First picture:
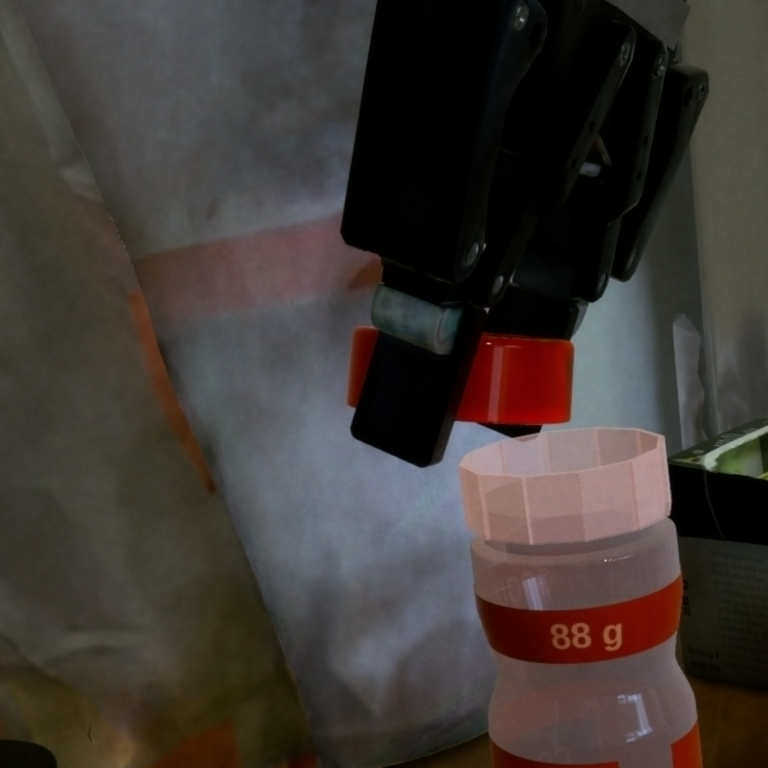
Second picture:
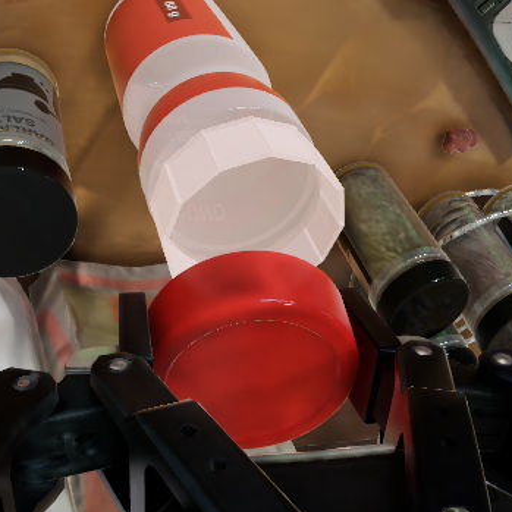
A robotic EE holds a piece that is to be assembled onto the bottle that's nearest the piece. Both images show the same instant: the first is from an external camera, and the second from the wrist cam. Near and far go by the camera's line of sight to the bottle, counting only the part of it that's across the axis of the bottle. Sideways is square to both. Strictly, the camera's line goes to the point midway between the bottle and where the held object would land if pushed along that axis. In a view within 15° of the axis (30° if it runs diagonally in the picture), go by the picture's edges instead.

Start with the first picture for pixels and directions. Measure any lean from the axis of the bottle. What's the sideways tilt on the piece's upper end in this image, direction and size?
Right, 11.2°
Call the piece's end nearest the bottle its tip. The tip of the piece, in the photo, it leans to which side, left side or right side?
left
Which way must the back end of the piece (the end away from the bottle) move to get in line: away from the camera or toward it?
Toward it
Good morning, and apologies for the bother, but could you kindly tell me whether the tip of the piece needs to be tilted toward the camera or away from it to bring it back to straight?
Away
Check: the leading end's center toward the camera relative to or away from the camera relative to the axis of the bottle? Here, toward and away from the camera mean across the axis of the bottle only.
Away
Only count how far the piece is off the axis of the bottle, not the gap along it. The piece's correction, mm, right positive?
23.1 mm
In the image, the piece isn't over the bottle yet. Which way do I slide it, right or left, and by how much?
Right, 23.1 mm
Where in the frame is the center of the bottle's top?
(561, 450)
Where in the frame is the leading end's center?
(458, 412)
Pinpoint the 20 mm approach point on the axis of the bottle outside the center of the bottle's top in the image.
(551, 366)
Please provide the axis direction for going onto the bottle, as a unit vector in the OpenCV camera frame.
[0.14, 0.98, 0.15]
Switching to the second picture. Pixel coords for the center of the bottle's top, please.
(257, 233)
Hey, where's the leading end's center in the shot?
(244, 333)
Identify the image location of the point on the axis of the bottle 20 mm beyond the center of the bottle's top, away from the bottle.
(283, 291)
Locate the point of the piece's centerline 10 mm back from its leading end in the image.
(249, 359)
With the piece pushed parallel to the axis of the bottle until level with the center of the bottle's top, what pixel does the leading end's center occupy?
(235, 306)
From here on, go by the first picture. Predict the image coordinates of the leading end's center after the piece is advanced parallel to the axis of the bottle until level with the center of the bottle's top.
(463, 451)
